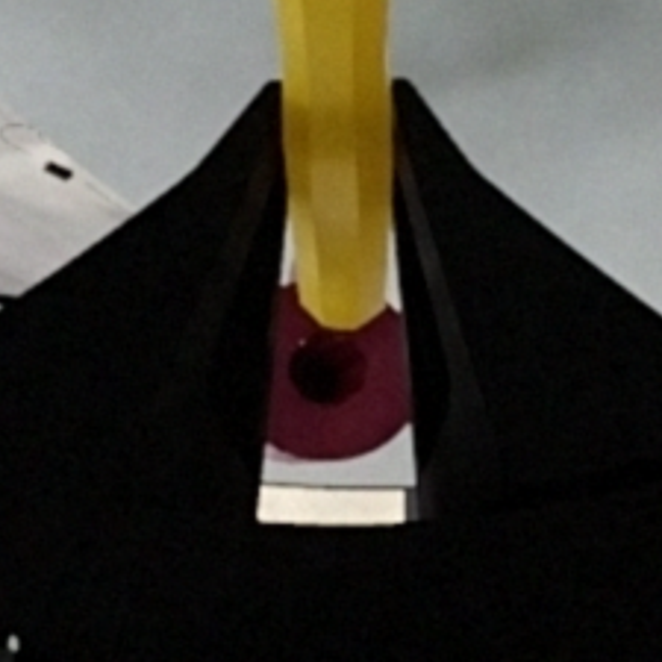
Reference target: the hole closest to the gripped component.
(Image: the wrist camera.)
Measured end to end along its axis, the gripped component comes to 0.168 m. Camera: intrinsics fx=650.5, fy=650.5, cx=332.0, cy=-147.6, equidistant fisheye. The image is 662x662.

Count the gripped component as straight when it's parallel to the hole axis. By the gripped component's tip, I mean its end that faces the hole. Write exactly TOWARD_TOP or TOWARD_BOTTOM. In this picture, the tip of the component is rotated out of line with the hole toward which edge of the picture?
TOWARD_BOTTOM

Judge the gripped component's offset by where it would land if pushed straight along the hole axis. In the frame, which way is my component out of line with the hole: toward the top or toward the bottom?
top

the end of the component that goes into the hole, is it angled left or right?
right

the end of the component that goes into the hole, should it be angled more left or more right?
left

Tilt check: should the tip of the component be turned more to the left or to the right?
left
